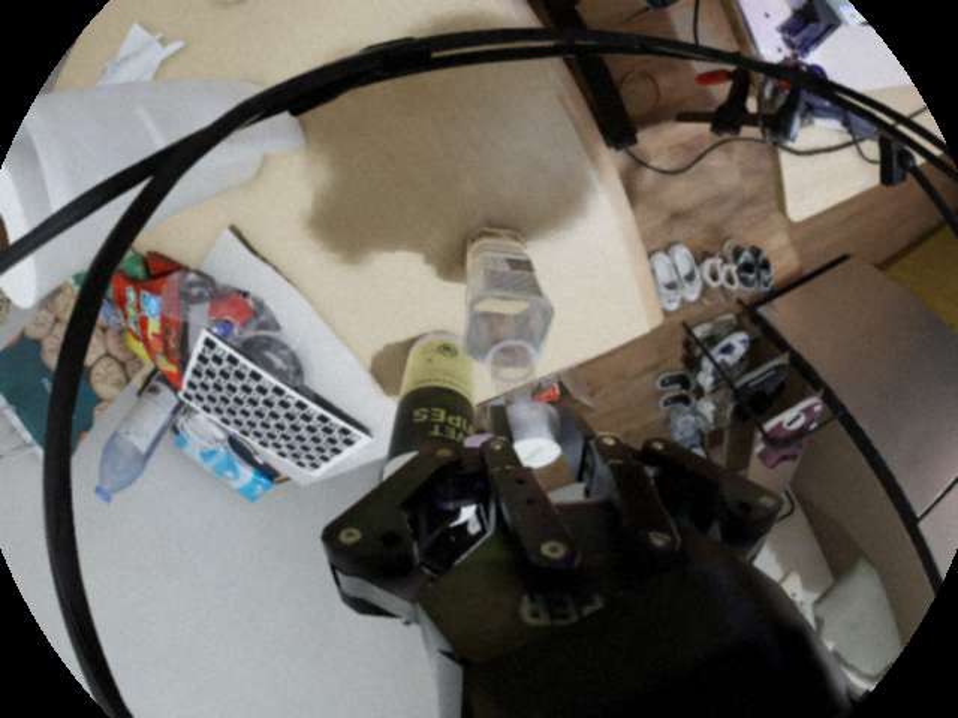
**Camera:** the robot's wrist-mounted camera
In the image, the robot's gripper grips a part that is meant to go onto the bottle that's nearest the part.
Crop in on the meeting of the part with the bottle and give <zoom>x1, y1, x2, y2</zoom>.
<zoom>440, 330, 590, 480</zoom>
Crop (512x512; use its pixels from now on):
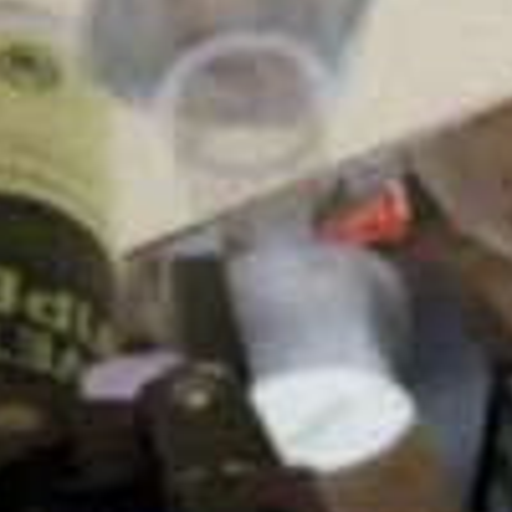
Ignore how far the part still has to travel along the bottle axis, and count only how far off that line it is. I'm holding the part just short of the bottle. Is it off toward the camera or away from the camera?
It's off away from the camera.
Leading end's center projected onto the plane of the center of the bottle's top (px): x=278, y=194
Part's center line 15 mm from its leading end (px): x=307, y=387
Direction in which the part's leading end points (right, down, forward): [-0.04, -0.69, 0.72]
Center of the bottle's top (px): x=257, y=182
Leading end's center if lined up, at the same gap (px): x=271, y=293
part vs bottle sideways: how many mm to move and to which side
3 mm, left
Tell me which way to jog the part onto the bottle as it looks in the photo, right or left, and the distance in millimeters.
Left, 3 millimeters
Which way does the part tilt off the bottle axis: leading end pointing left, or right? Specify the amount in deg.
0 degrees
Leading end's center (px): x=294, y=305
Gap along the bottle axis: 26 mm
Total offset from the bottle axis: 5 mm
